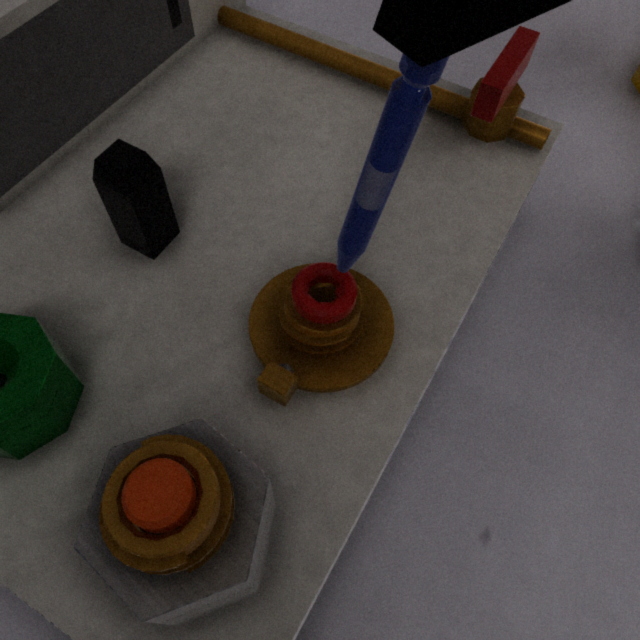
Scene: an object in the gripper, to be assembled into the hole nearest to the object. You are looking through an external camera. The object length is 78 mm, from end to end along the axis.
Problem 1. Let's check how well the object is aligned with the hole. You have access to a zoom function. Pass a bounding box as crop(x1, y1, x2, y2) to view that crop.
crop(280, 160, 420, 300)
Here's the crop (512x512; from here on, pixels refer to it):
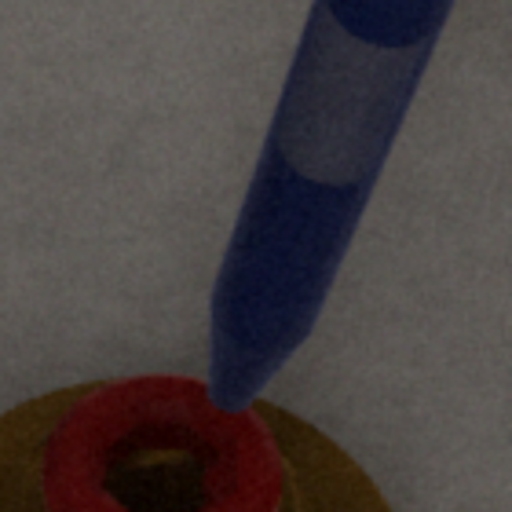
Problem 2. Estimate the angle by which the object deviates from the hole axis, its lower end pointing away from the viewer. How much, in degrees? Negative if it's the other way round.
0
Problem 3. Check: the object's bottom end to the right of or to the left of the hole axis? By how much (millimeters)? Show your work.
Lower end at [229, 394], hole at [163, 461]
Gap along the axis ≈ 1.4 mm
Pushed straight in, it lands at [228, 405]
Its miss has a component of 60.0 px to the right
Scale that way ≈ 13.36 px/mm
Offset = 60.0 / 13.36 = 4.5 mm
Final answer: 4.5 mm right
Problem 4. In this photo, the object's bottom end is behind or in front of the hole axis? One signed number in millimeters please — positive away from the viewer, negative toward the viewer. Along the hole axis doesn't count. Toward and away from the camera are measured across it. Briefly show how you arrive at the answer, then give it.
Lower end at [229, 394], hole at [163, 461]
Gap along the axis ≈ 1.4 mm
Pushed straight in, it lands at [228, 405]
Its miss has a component of 61.2 px away from the viewer
Scale that way ≈ 11.0 px/mm
Offset = 61.2 / 11.0 = 5.6 mm
Final answer: 5.6
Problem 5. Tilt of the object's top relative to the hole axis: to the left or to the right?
Right
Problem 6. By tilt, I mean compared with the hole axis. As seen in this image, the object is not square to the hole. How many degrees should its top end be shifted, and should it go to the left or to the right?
9 degrees, to the left
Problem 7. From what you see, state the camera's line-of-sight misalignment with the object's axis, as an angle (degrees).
37
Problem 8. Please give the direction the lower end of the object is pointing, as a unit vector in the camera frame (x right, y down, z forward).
[-0.18, 0.48, 0.86]
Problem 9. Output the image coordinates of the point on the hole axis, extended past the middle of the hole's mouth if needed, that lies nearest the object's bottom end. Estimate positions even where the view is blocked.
[163, 451]
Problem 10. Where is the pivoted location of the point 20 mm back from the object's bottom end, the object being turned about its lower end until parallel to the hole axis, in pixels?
[247, 217]
